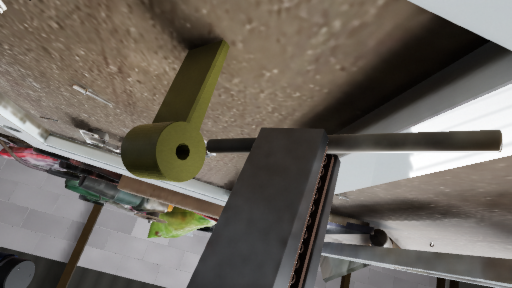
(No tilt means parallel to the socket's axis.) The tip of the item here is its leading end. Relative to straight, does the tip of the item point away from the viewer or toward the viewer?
toward

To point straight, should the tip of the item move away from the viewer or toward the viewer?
away

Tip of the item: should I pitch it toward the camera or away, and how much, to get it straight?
Away, 7.9°

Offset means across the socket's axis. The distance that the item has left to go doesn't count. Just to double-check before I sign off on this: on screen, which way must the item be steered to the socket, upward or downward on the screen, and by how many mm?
Downward, 2.3 mm

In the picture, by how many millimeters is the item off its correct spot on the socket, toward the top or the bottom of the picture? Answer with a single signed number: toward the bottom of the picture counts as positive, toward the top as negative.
-2.3 mm

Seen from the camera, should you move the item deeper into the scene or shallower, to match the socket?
Shallower

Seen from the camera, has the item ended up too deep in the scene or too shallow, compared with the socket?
Too deep

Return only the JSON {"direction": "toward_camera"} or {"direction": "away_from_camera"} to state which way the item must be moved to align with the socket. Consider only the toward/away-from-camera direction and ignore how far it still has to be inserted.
{"direction": "toward_camera"}
